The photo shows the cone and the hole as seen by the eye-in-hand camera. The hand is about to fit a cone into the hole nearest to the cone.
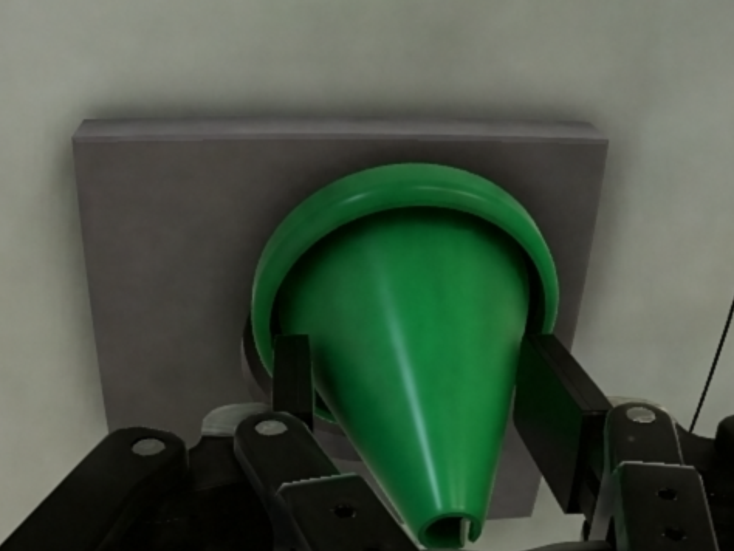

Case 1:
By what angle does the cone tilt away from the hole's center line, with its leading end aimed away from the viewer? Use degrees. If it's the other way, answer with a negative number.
-5

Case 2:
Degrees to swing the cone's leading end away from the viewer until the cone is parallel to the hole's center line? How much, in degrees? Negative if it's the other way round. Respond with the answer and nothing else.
5

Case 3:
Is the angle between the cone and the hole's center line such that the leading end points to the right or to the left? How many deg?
right, 2°

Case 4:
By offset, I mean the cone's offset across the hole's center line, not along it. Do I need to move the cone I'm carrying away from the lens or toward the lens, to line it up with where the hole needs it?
I need to move it away from the lens.

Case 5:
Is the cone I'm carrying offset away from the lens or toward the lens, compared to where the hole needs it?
It's offset toward the lens.

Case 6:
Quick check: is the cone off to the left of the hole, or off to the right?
It's off to the right.

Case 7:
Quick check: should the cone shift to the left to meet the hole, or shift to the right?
It should shift to the left.

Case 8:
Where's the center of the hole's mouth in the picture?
[383, 355]

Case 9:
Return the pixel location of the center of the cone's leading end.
[403, 297]

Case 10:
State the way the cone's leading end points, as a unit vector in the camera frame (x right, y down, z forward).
[0.00, -0.55, 0.84]

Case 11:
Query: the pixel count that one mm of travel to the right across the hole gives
4.0

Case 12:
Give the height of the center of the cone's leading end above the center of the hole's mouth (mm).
7 mm

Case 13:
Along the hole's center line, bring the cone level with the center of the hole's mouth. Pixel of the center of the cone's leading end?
[399, 284]
